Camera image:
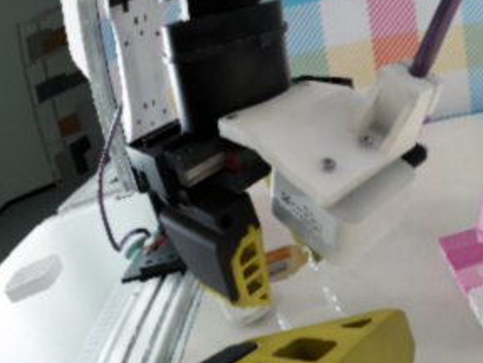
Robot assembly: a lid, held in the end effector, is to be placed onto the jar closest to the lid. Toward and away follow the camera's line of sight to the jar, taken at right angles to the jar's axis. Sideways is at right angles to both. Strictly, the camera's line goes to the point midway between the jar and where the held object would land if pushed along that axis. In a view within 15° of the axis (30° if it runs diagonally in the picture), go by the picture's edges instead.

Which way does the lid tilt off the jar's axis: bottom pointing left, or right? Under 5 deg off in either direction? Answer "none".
none
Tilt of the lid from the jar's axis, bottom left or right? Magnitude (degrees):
1 deg left
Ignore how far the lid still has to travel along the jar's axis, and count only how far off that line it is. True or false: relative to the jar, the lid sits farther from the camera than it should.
True
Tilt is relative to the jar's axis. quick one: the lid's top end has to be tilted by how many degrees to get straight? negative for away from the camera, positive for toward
-3°
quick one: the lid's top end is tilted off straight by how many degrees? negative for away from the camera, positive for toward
+3°
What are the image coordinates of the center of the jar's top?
(303, 302)
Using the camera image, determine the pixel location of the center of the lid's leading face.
(288, 283)
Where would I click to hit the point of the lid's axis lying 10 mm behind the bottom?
(282, 269)
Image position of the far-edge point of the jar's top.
(297, 287)
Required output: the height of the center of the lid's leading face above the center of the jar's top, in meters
0.0037
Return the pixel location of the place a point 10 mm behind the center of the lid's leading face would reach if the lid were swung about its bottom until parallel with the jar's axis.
(281, 269)
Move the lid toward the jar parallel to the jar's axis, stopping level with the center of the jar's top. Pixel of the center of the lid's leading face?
(290, 289)
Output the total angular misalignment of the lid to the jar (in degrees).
3
